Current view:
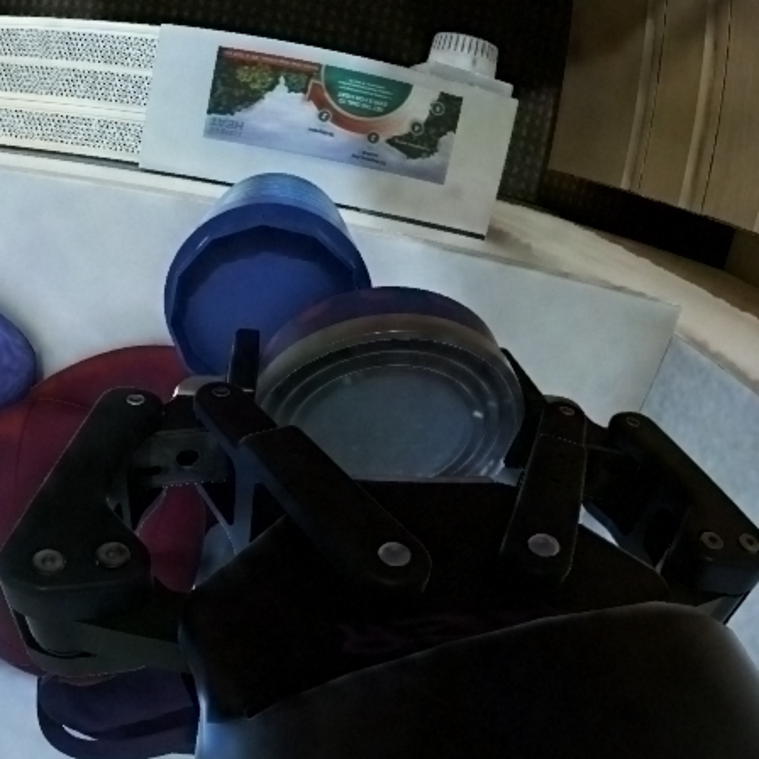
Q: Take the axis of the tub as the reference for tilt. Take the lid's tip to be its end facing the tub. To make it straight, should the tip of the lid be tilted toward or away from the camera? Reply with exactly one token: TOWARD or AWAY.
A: AWAY
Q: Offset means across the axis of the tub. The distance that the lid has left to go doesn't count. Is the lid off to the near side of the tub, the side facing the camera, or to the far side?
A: far
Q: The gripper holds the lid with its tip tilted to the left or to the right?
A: The tip is tilted to the right.
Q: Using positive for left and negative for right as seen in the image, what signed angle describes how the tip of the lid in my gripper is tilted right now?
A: -3°
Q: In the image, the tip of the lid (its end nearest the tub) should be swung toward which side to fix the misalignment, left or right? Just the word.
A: left
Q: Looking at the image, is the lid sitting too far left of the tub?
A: No
